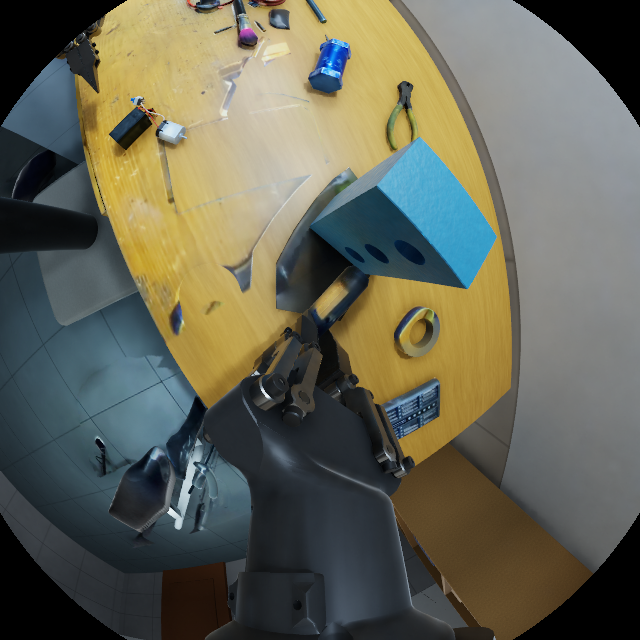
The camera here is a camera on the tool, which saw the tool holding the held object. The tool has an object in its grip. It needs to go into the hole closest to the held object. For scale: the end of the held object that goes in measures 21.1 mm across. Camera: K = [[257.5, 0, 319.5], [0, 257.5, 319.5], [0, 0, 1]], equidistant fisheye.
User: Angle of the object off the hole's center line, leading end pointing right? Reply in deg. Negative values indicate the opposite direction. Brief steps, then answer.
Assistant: Leading end at (361, 272)
30 mm back along its center line: (333, 302)
If it were straight, that would be at (336, 305)
The difference has a component of 3.8 px left
At about 1.38 px/mm, that's 3.8 / 1.38 = 2.8 mm
Its tail end leans asin(2.8 / 30) = 5° that way, so its leading end points right
So: +5
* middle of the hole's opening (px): (376, 253)
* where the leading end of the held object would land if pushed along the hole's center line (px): (376, 252)
